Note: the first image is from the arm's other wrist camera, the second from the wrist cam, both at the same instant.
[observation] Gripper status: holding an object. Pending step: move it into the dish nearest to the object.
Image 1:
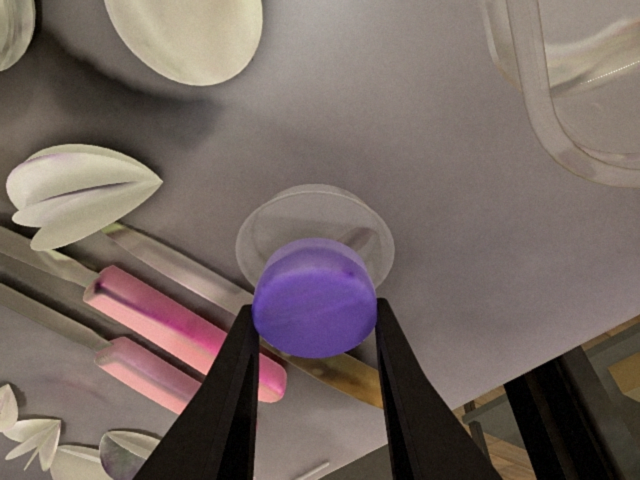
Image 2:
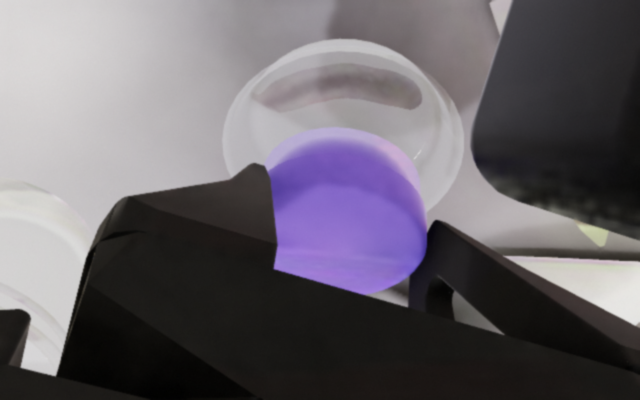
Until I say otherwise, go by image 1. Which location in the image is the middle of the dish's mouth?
(315, 256)
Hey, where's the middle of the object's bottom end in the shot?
(315, 281)
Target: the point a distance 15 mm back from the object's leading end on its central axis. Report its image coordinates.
(314, 310)
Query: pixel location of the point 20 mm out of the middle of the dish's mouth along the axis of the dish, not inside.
(313, 296)
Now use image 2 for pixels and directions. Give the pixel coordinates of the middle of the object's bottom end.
(340, 185)
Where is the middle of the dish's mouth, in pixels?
(342, 151)
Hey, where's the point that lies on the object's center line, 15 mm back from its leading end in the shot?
(335, 234)
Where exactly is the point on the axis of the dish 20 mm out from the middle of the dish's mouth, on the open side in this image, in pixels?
(341, 204)
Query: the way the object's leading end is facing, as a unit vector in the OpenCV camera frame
[0.10, -0.74, 0.67]
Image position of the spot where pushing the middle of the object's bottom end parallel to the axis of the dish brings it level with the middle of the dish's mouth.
(341, 151)
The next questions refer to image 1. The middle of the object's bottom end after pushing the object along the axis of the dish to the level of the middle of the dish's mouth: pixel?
(315, 256)
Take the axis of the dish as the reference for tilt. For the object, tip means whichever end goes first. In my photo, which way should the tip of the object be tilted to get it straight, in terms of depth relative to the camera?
Toward the camera
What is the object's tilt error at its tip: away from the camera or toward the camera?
The tip is off by 7° away from the camera.
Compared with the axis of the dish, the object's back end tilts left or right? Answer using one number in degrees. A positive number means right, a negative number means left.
1
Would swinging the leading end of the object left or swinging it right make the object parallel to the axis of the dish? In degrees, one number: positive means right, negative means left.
1
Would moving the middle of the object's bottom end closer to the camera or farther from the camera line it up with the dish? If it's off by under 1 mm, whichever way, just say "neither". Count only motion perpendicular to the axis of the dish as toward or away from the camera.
neither
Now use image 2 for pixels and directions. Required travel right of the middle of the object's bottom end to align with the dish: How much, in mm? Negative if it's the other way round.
0.4
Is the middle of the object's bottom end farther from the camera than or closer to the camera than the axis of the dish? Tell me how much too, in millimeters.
farther, 0.1 mm
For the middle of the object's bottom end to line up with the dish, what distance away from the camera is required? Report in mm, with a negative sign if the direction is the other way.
-0.1
